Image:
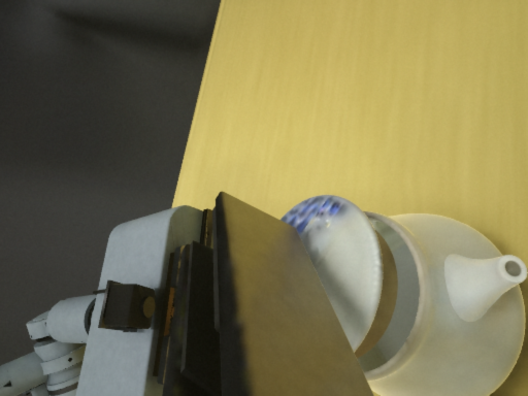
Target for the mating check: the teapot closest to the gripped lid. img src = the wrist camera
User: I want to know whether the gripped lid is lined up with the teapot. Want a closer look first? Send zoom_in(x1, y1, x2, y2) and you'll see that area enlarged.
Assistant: zoom_in(180, 76, 500, 396)
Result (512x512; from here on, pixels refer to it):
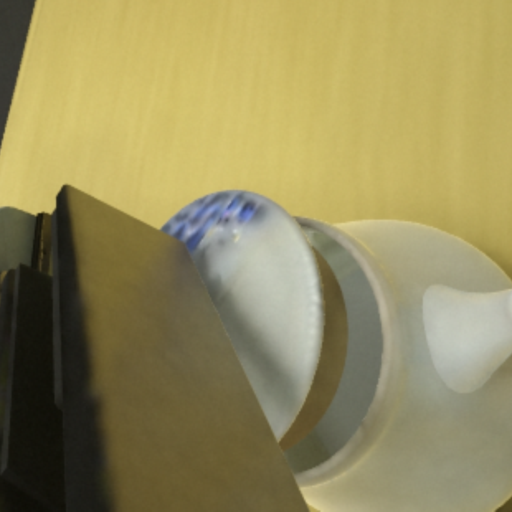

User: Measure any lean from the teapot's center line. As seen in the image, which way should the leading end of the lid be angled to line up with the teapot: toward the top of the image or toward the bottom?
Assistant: top

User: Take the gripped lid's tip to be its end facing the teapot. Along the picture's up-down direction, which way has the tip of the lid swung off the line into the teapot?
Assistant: Downward

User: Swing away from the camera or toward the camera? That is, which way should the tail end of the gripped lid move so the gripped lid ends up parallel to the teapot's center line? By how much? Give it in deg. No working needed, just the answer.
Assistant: Toward, 4°

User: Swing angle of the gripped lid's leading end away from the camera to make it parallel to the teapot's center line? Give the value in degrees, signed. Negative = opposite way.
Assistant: 4

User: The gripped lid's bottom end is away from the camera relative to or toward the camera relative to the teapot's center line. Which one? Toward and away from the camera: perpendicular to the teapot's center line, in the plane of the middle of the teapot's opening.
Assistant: Away

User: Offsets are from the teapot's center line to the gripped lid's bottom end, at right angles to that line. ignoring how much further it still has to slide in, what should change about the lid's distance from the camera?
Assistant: make it closer

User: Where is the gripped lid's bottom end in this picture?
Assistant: (252, 338)

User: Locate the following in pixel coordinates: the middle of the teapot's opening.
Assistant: (265, 341)

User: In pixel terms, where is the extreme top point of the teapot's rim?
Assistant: (287, 222)

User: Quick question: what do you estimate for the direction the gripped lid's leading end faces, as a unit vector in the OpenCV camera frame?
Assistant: [0.78, 0.32, 0.53]

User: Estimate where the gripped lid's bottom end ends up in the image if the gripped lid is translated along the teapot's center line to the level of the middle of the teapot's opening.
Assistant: (262, 341)

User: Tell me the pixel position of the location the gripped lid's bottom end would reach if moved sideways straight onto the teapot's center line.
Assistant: (255, 339)

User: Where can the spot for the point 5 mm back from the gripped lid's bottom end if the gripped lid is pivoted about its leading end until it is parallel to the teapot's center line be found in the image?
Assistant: (238, 335)
